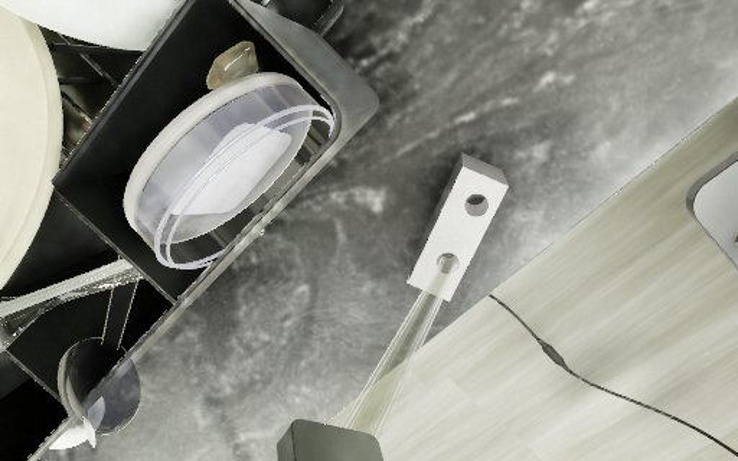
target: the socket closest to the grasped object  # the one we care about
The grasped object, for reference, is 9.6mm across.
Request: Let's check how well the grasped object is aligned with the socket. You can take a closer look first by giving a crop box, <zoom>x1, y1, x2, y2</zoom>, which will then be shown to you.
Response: <zoom>360, 190, 510, 340</zoom>
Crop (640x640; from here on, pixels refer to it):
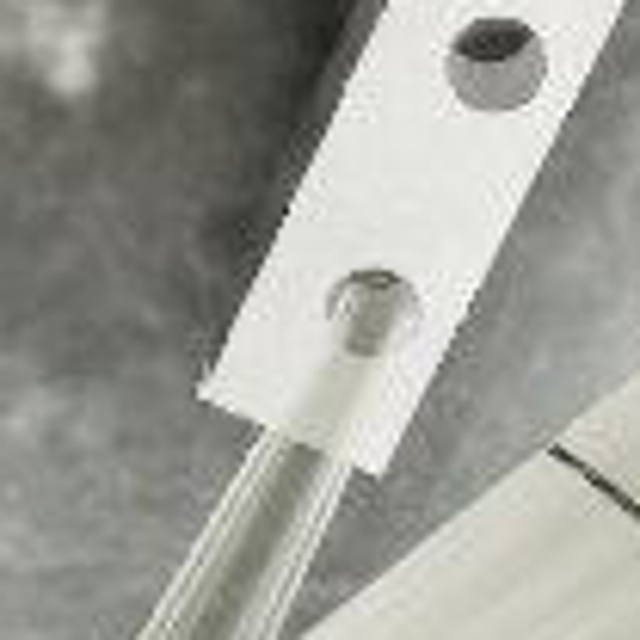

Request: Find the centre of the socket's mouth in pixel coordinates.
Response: [372, 313]

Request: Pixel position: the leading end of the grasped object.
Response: [378, 315]

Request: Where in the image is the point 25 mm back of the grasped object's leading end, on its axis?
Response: [347, 375]

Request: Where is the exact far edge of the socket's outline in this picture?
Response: [370, 358]

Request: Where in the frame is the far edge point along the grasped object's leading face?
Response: [376, 352]

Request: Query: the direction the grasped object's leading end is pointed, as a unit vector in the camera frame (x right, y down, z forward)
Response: [0.29, -0.21, 0.93]

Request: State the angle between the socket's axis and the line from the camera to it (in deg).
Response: 20

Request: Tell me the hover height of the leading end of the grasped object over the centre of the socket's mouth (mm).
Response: 5.6

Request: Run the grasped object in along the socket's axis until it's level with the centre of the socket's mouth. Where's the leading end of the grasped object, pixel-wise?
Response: [379, 300]

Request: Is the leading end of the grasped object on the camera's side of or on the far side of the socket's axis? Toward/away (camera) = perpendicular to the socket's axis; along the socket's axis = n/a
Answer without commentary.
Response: Camera's side

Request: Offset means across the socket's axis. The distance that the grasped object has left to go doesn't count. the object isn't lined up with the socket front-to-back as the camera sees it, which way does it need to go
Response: back, away from the camera

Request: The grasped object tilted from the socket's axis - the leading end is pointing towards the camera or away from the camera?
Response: Away

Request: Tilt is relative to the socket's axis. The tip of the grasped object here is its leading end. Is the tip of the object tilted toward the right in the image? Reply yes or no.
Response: yes

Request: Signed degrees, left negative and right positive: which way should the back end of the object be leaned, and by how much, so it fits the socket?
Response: +7°
